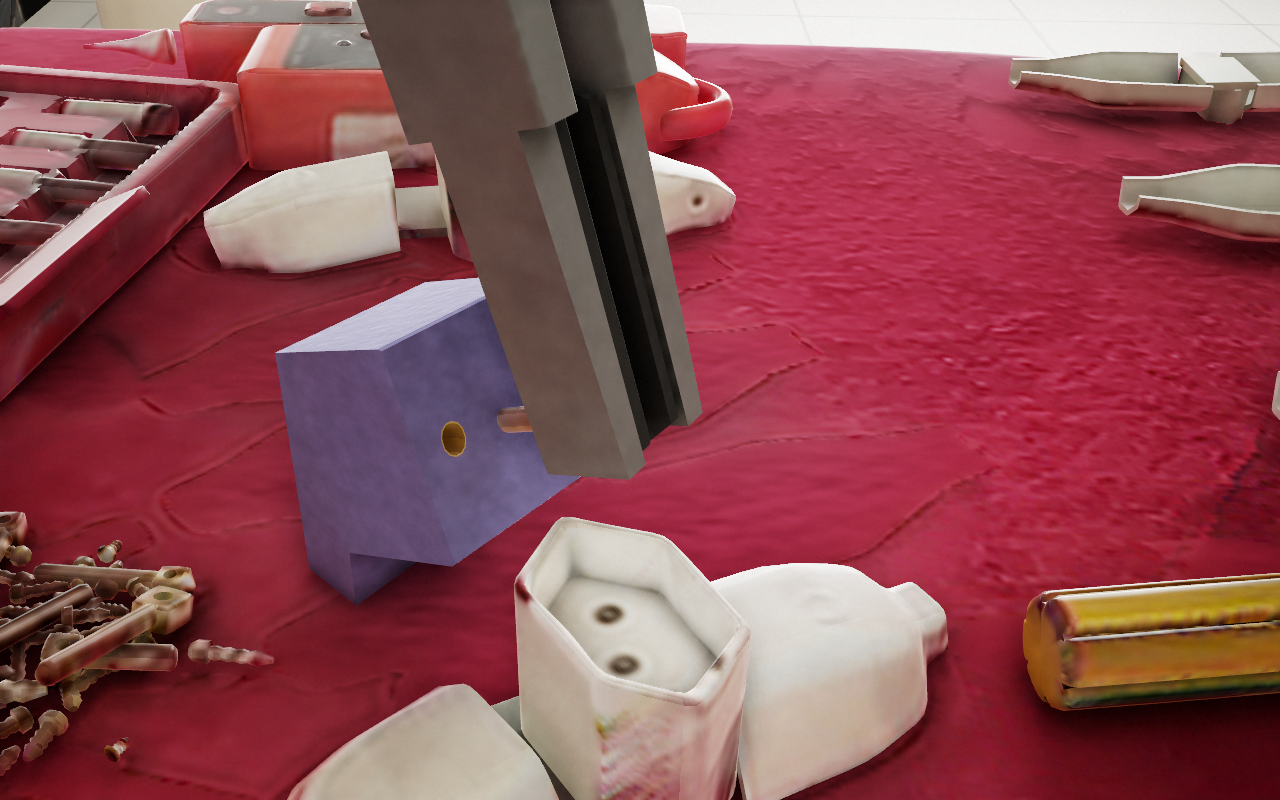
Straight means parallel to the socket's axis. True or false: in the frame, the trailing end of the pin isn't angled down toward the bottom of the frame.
True
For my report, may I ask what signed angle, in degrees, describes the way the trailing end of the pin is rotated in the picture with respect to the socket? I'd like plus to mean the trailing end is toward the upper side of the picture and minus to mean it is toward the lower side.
+5°
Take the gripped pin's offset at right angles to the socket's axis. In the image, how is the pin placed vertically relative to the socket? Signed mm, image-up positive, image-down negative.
+2.8 mm
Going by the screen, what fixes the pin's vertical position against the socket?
Bring it lower
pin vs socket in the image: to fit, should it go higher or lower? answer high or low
low
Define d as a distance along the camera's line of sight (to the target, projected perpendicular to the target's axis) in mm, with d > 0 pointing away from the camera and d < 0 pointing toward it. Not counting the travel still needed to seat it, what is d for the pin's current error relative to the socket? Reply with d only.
7.5
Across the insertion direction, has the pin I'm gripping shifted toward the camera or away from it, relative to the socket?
It has shifted away from the camera.
